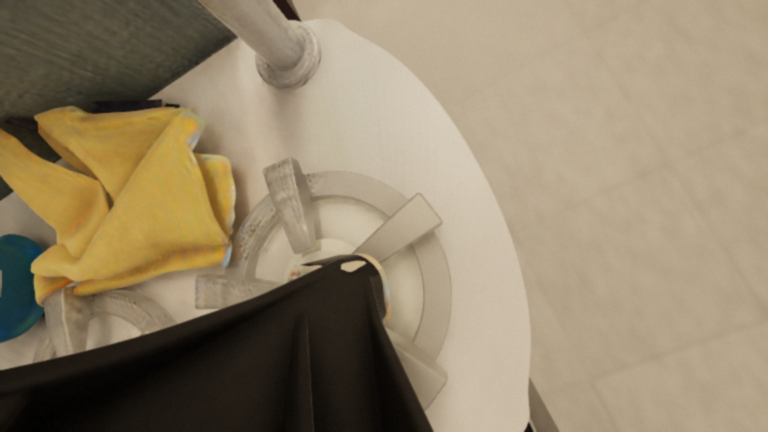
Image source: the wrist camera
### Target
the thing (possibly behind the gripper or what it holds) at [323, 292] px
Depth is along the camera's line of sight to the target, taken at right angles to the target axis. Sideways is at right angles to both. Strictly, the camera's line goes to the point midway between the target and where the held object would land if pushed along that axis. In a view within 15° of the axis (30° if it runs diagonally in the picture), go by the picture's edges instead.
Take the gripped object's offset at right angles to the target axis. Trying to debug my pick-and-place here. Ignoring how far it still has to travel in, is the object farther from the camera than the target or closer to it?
Closer
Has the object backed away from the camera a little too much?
No
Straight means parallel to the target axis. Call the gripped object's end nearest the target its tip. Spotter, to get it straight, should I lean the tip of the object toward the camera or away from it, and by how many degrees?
Away from the camera, 28°
